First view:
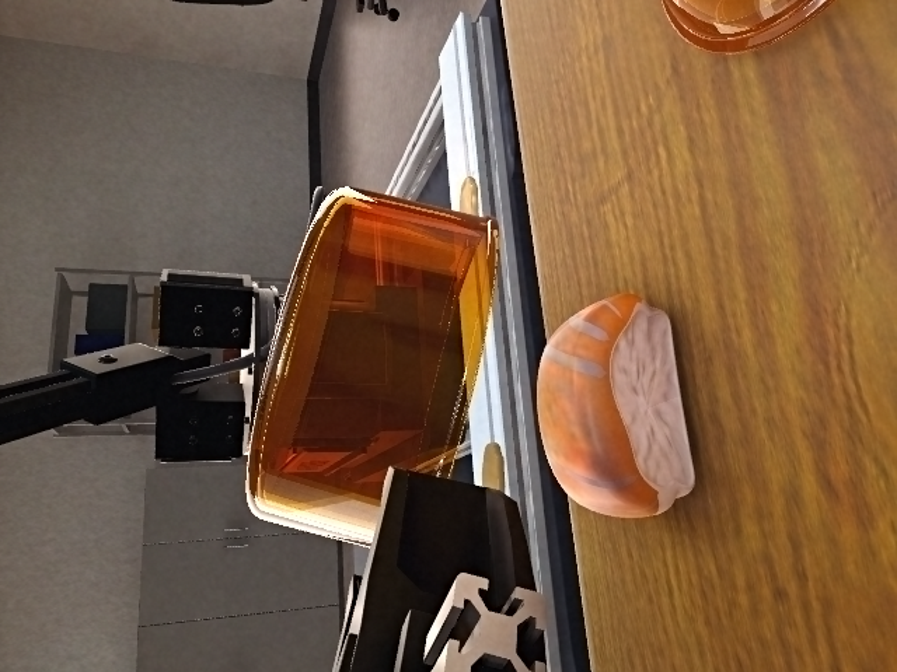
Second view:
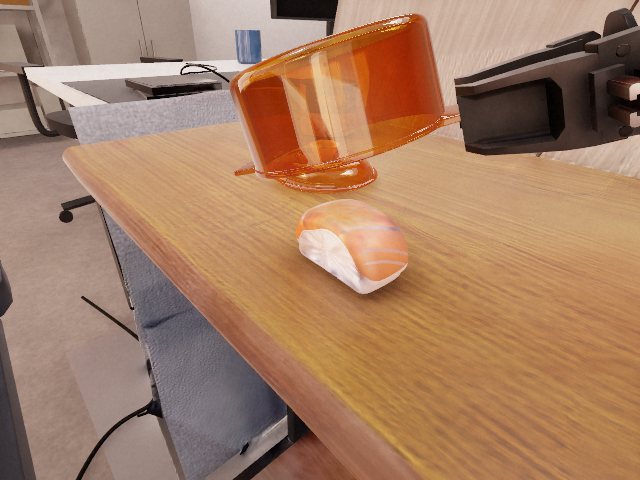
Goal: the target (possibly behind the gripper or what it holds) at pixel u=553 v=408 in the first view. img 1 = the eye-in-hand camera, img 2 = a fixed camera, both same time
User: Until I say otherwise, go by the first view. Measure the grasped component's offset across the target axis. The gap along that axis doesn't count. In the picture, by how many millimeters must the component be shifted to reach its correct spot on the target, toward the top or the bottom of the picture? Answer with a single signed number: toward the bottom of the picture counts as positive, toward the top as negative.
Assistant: +6 mm
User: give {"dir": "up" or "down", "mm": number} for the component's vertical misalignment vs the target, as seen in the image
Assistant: {"dir": "up", "mm": 6}
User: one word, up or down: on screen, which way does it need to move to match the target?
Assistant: down
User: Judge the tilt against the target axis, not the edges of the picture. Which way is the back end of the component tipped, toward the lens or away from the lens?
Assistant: Away from the lens
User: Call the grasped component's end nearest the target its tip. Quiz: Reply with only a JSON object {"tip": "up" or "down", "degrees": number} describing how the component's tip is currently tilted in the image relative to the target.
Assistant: {"tip": "down", "degrees": 14}
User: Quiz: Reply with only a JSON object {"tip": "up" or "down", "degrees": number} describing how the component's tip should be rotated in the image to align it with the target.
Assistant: {"tip": "up", "degrees": 14}
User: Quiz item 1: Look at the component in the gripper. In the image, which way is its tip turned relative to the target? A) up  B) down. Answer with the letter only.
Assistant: B
